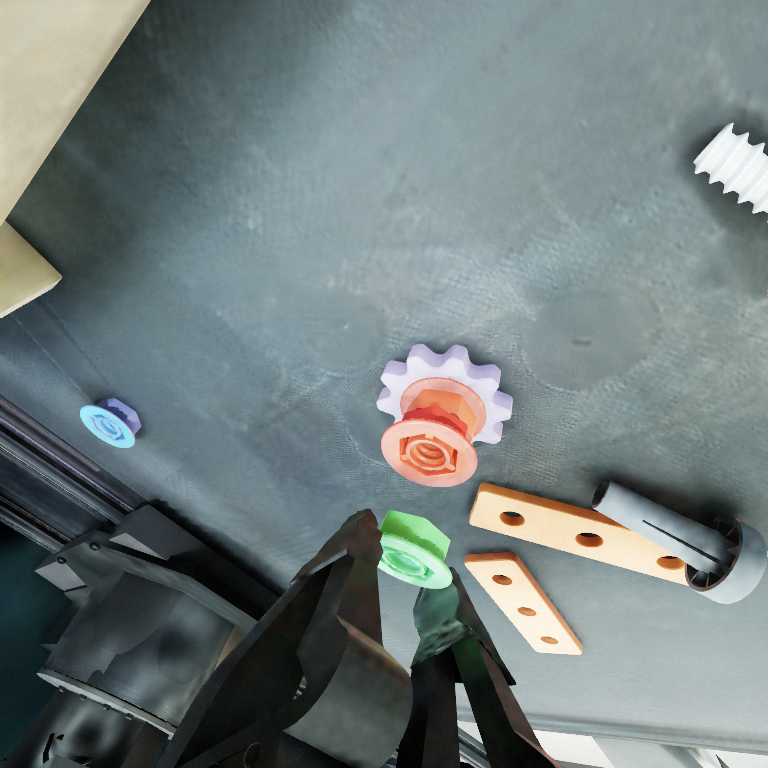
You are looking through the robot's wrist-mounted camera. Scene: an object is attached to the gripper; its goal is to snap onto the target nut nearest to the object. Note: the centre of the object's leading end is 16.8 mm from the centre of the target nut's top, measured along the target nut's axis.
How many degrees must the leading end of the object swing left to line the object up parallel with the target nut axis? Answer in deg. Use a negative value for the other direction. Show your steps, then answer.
Leading end at [415, 530]
10 mm back along its center line: [405, 556]
If it were straight, that would be at [408, 556]
The difference has a component of 2.9 px left
At about 2.94 px/mm, that's 2.9 / 2.94 = 1.0 mm
Its tail end leans asin(1.0 / 10) = 6° that way, so its leading end points right
Final answer: 6

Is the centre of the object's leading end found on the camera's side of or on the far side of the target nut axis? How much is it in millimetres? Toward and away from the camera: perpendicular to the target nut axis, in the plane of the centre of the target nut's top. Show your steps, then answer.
Leading end at [415, 530], target nut at [427, 457]
Gap along the axis ≈ 16.8 mm
Pushed straight on, it lands at [425, 492]
Its miss has a component of 34.8 px away from the camera
Scale that way ≈ 1.63 px/mm
Offset = 34.8 / 1.63 = 21.3 mm
Final answer: 21.3 mm to the far side

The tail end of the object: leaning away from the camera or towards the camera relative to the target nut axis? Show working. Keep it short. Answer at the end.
If it were straight, the object would be seen about 60° from end-on
It's seen about 67° from end-on
Its tail end leans 67 - 60 = 7° away from the camera, so its leading end points towards the camera
Final answer: away

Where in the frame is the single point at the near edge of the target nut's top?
[436, 424]

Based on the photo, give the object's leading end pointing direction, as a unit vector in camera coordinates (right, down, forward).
[0.39, -0.69, 0.61]

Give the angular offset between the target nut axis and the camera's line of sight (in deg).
51

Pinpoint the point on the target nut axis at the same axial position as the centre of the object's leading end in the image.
[416, 495]
